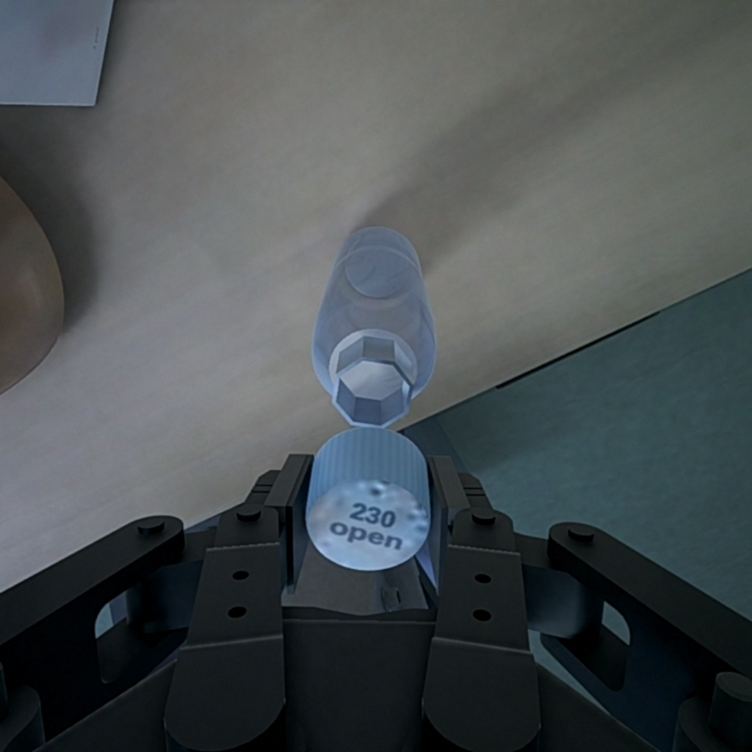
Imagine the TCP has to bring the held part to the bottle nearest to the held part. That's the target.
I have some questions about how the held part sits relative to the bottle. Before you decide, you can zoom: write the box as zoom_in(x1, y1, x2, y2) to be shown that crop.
zoom_in(270, 350, 540, 620)
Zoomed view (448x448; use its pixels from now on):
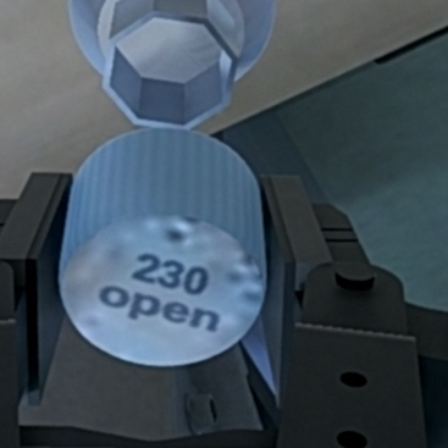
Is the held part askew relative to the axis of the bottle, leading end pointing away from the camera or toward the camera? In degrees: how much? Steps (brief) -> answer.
If it were straight, the held part would be seen about 37° from end-on
It's seen about 38° from end-on
Its back end leans 38 - 37 = 1° away from the camera, so its leading end points toward the camera
=> toward, 1°
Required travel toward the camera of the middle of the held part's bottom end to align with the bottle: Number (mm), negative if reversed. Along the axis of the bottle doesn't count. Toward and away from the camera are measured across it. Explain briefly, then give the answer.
Leading end at [165, 204], bottle at [169, 73]
Gap along the axis ≈ 31.3 mm
Pushed straight on, it lands at [168, 113]
Its miss has a component of 40.4 px away from the camera
Scale that way ≈ 4.22 px/mm
Offset = 40.4 / 4.22 = 9.6 mm
=> 9.6
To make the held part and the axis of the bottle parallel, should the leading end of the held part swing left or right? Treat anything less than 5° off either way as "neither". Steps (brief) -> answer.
Leading end at [165, 204]
20 mm back along its center line: [162, 283]
If it were straight, that would be at [162, 281]
The difference has a component of 0.3 px left
At about 6.35 px/mm, that's 0.3 / 6.35 = 0.0 mm
Its back end leans asin(0.0 / 20) = 0° that way
=> neither
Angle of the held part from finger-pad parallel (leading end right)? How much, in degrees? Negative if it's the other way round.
0
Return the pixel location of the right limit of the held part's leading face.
[261, 207]
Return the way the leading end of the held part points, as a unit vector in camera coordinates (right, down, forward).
[0.01, -0.46, 0.89]
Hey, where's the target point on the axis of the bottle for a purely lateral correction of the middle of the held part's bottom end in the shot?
[166, 159]
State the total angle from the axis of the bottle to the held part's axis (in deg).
1°
